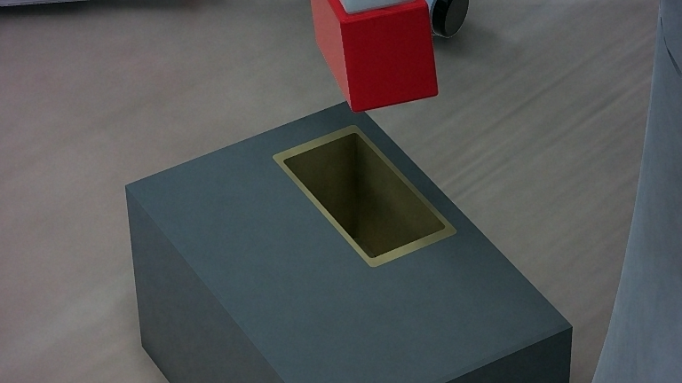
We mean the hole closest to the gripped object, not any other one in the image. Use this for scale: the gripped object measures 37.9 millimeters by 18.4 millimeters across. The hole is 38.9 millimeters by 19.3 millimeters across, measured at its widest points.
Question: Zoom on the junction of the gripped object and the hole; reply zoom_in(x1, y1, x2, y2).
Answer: zoom_in(230, 0, 600, 370)
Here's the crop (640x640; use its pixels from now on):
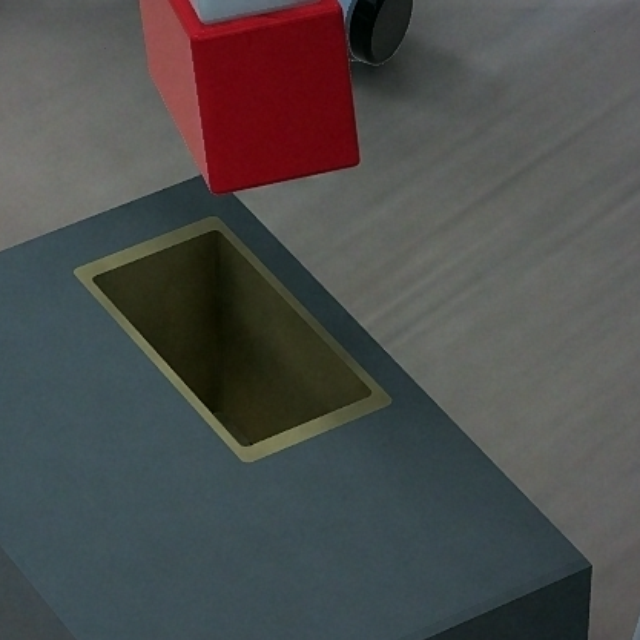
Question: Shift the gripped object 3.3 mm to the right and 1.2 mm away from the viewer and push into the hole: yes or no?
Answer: No. That move goes the wrong way. Swing the gripped object's back end 5.9° to the right and 12.5° toward the viewer, pivoting on its bottom. Roll it 17.5° anticlockwise, as seen from its back end. Shift the gripped object 3.3 mm to the left and 1.2 mm away from the viewer. Then guide it straight in.
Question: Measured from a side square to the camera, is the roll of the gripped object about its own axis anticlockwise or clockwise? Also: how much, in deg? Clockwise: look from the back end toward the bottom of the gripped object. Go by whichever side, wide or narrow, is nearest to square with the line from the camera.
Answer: Anticlockwise, 9.7°
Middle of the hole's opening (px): (229, 335)
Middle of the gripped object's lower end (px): (252, 120)
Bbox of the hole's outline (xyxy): [89, 228, 375, 448]
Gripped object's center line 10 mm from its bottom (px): (242, 45)
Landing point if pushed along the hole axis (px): (255, 340)
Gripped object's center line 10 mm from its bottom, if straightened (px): (251, 54)
